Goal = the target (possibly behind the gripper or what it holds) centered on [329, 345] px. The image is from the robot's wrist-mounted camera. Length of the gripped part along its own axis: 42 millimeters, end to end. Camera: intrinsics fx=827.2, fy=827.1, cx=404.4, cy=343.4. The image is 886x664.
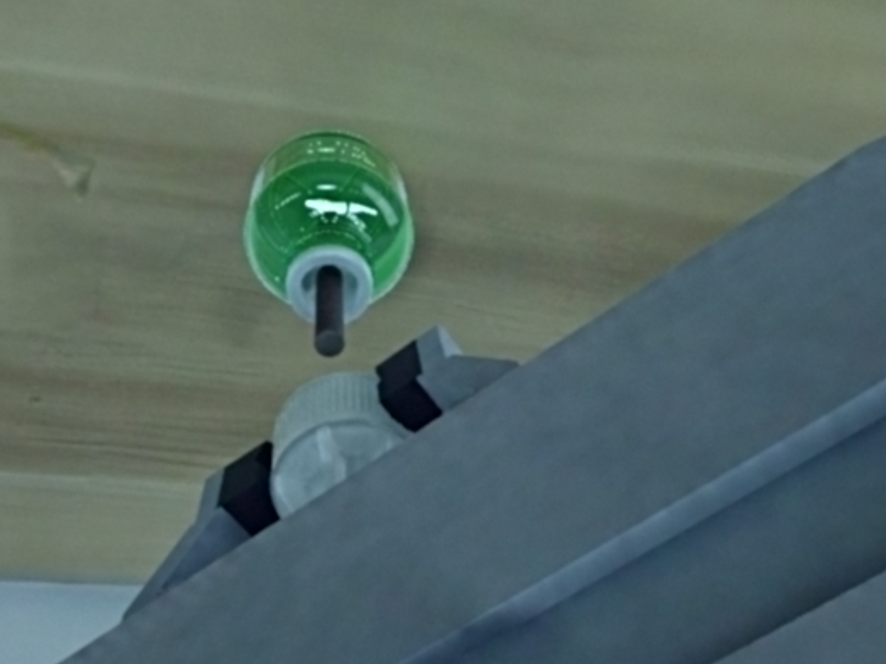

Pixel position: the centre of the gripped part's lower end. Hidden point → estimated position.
(348, 436)
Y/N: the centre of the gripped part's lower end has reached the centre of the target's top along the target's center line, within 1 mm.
no
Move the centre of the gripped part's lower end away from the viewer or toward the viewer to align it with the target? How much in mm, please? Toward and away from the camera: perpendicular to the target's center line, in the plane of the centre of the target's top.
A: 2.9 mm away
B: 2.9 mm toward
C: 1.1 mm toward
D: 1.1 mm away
B
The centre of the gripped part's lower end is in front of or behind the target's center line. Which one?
behind
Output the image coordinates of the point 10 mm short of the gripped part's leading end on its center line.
(349, 464)
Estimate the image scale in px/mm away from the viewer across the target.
3.8
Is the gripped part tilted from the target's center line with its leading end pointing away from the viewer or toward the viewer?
away
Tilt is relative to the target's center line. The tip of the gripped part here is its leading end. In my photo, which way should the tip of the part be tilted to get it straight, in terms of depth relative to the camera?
Toward the camera
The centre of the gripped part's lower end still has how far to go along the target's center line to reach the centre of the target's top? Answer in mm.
27.5 mm
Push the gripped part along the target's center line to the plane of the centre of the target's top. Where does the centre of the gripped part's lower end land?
(346, 356)
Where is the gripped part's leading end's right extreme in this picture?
(422, 434)
